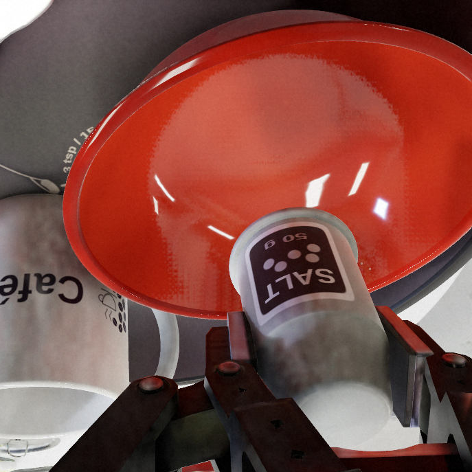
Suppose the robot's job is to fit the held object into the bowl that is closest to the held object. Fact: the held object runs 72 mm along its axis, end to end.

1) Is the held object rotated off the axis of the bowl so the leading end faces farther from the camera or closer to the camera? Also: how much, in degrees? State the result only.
Farther, 23°

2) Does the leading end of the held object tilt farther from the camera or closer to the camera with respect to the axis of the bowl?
Farther

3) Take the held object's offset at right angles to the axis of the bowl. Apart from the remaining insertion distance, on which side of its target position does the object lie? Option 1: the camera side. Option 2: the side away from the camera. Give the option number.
2

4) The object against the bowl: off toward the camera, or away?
away
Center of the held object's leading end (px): x=292, y=260
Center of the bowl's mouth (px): x=283, y=224
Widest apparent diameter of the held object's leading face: 127 px
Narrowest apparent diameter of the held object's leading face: 102 px
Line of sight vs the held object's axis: 36°
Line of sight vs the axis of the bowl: 55°
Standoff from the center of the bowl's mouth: 15.4 mm
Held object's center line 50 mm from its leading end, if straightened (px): x=322, y=394
